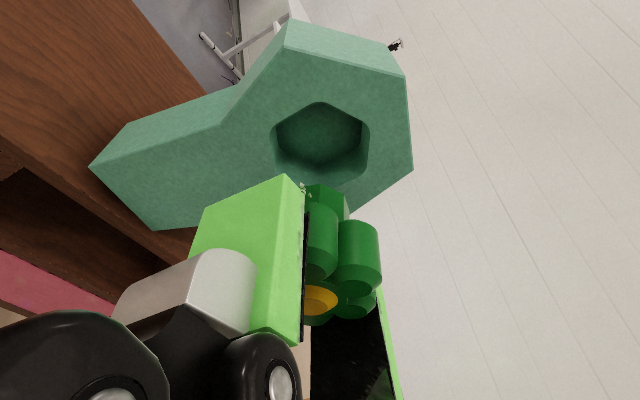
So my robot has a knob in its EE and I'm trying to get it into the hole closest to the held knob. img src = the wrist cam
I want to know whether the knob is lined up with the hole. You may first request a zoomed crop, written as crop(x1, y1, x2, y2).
crop(110, 0, 450, 340)
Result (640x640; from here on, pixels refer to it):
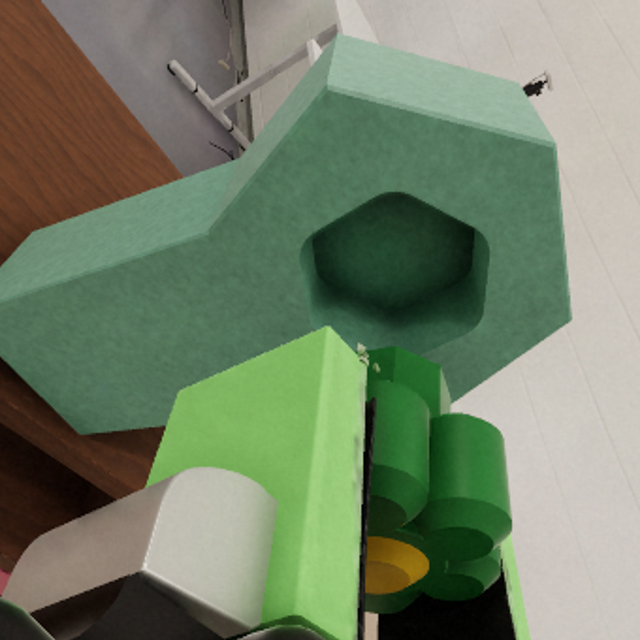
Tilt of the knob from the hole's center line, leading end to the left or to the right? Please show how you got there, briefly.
Leading end at [389, 389]
30 mm back along its center line: [374, 549]
If it were straight, that would be at [393, 544]
The difference has a component of 18.7 px to the left
At about 7.34 px/mm, that's 18.7 / 7.34 = 2.5 mm
Its rear end leans asin(2.5 / 30) = 5° that way, so its leading end points to the right
Answer: right
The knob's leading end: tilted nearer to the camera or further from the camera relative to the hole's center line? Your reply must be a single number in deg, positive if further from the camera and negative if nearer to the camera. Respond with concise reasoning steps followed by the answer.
If it were straight, the knob would be seen about 44° from end-on
It's seen about 47° from end-on
Its rear end leans 47 - 44 = 3° further from the camera, so its leading end points nearer to the camera
Answer: -3
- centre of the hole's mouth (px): [395, 287]
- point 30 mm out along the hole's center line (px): [399, 383]
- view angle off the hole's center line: 34°
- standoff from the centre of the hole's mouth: 30.9 mm
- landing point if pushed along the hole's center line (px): [386, 289]
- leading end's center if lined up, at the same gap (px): [400, 387]
